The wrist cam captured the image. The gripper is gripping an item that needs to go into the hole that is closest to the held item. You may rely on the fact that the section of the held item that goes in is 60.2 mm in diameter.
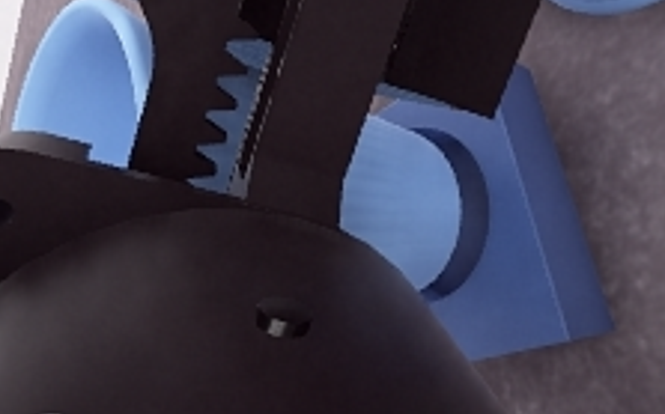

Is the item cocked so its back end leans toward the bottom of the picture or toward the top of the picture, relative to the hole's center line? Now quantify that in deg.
0°

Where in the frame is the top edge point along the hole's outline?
[420, 127]

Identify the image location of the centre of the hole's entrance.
[414, 214]

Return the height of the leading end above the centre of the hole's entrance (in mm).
15.8 mm

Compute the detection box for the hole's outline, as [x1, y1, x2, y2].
[353, 127, 489, 304]

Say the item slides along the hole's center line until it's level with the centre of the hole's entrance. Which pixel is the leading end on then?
[424, 215]

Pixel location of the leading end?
[394, 213]

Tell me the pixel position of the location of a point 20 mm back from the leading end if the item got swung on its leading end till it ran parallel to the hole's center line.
[351, 209]

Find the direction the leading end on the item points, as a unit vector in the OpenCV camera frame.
[0.70, 0.08, 0.71]

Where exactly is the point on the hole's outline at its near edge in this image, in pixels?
[489, 220]
